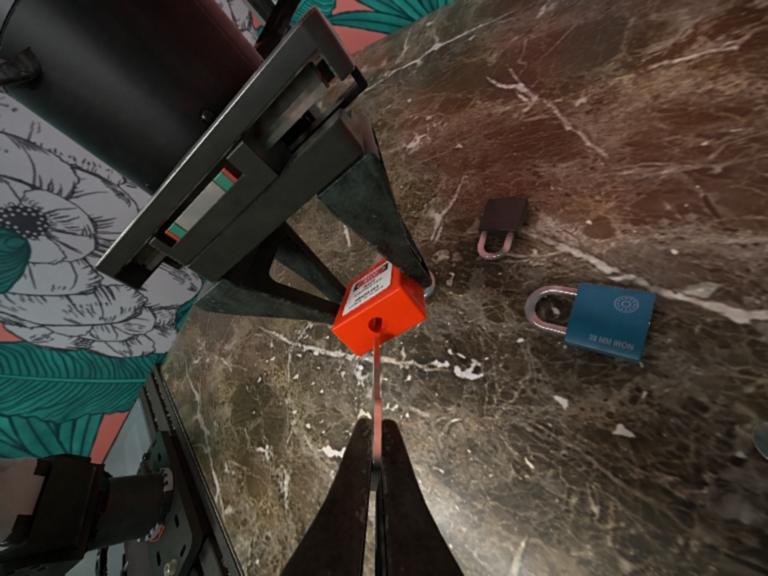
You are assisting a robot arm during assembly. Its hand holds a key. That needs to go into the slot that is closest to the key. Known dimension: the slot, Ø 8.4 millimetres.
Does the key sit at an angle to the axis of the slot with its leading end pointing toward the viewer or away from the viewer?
Toward
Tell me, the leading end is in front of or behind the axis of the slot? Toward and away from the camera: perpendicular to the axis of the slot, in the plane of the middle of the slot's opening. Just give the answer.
Behind
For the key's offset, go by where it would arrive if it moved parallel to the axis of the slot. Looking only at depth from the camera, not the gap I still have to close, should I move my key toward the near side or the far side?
Toward the near side.
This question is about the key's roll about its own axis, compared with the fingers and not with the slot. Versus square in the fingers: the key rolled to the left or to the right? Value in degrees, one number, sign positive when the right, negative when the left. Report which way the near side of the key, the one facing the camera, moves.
1
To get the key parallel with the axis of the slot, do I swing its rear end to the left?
Yes
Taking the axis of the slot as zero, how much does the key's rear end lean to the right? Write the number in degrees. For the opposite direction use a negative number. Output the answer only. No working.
5
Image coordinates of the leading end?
(376, 338)
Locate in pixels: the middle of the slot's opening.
(377, 325)
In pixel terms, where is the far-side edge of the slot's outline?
(376, 332)
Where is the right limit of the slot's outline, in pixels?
(387, 326)
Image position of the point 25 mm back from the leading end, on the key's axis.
(375, 386)
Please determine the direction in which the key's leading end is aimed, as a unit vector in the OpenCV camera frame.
[-0.01, -0.53, 0.85]
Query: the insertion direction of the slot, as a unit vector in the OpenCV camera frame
[0.07, -0.48, 0.87]
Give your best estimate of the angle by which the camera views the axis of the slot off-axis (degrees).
37
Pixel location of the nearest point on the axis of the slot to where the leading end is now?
(377, 328)
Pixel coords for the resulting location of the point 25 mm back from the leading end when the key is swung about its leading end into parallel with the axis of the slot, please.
(370, 383)
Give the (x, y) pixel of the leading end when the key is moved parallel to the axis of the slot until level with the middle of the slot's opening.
(377, 335)
